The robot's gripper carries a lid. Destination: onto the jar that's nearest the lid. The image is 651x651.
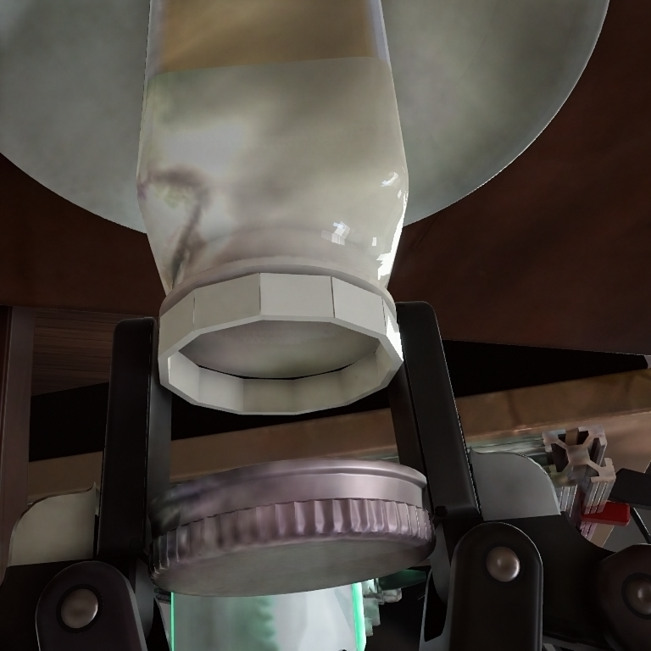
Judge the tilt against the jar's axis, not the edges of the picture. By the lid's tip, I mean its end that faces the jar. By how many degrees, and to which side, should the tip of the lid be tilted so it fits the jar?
3° to the right
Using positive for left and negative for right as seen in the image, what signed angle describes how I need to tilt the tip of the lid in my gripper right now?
-3°
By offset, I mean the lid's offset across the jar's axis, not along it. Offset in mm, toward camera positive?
-8.9 mm
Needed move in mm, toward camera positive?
8.9 mm
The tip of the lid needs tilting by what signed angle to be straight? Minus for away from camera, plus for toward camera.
+2°
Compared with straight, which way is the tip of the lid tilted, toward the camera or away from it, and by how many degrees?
Away from the camera, 2°
